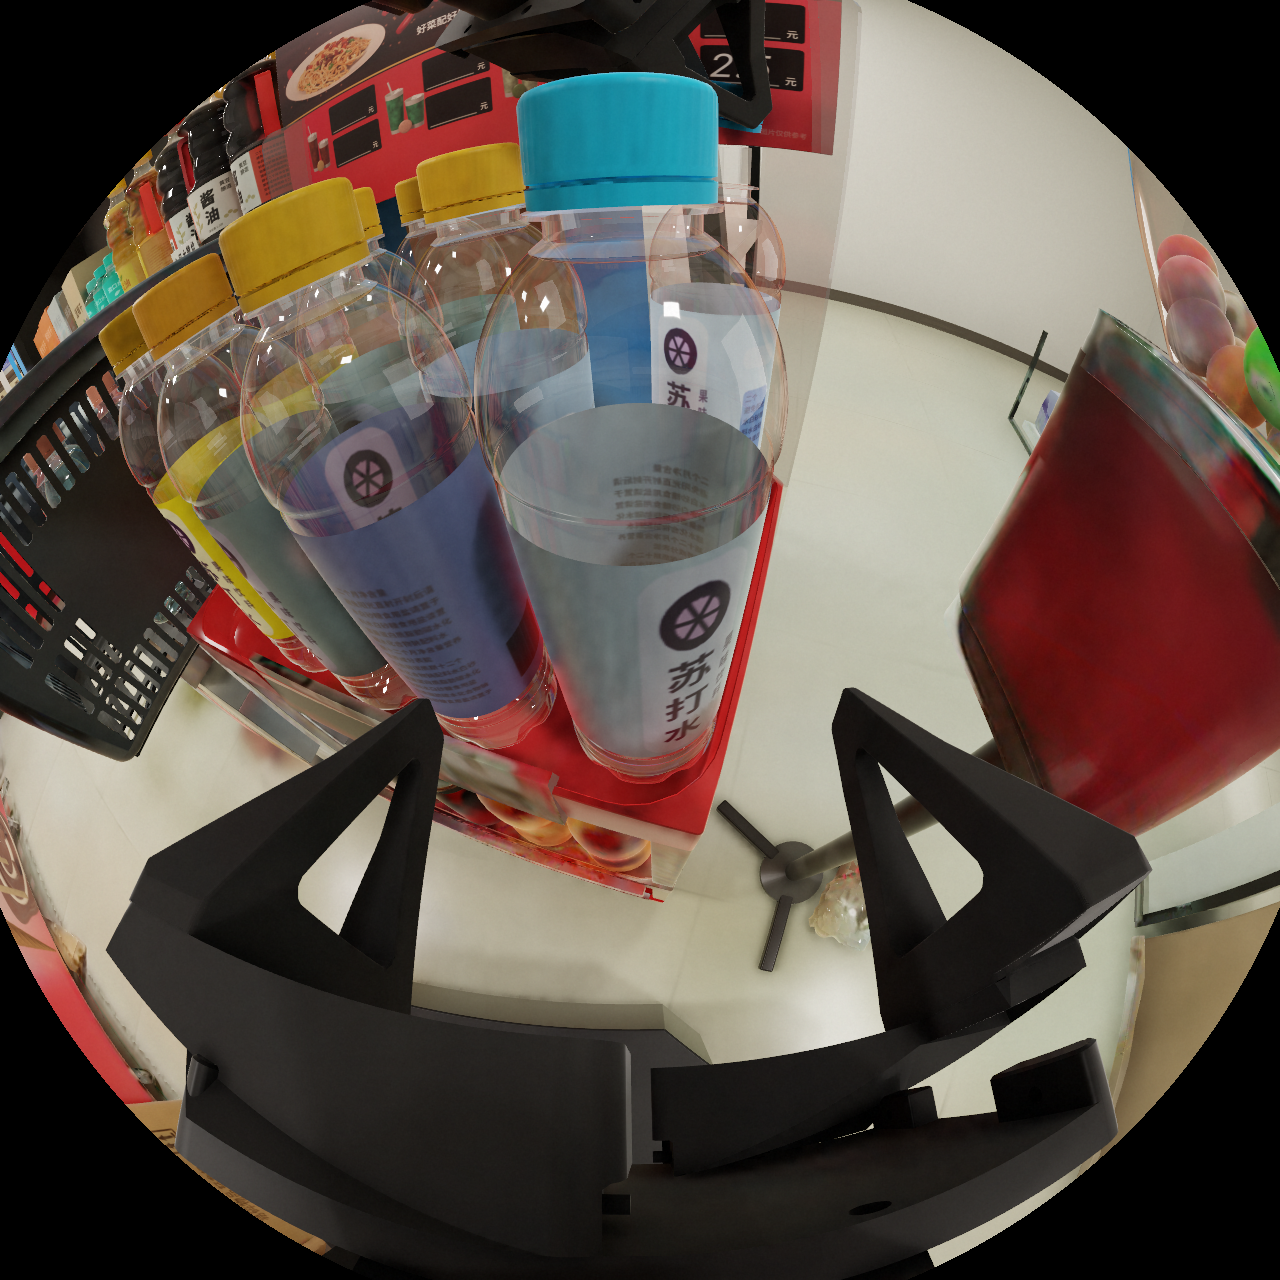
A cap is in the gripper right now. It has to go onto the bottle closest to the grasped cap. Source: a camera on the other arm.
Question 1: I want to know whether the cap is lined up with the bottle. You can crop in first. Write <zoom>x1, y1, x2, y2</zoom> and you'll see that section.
<zoom>650, 80, 770, 200</zoom>
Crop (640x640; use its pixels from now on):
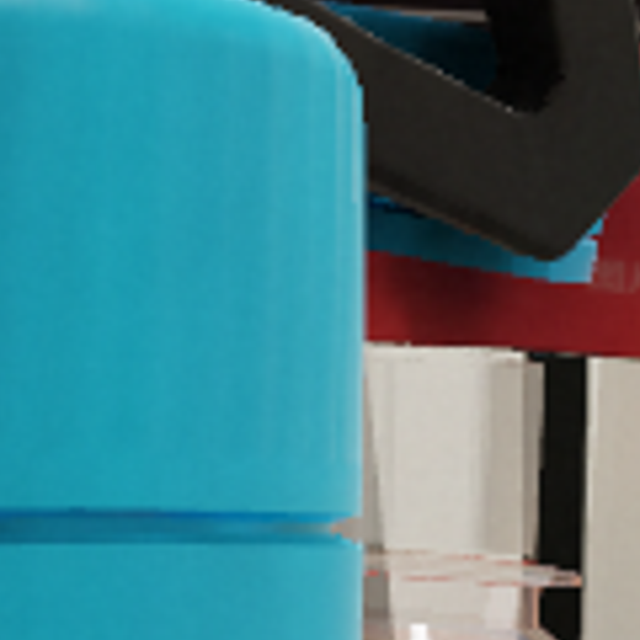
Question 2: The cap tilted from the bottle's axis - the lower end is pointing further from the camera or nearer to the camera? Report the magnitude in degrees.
Further, 10°
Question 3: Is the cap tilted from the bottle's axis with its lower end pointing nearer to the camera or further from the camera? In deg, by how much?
Further, 10°
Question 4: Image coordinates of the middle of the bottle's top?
(380, 351)
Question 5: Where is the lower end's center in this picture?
(396, 240)
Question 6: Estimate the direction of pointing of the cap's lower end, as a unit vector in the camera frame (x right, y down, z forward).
[-0.09, 0.38, 0.92]
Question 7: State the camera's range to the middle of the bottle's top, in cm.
22.8 cm
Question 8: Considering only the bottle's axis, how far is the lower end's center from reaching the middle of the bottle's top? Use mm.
10.6 mm
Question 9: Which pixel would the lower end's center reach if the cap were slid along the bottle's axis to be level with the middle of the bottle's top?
(393, 355)
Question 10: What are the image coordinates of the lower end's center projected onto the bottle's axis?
(382, 233)
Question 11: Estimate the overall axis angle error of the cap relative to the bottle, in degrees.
13°
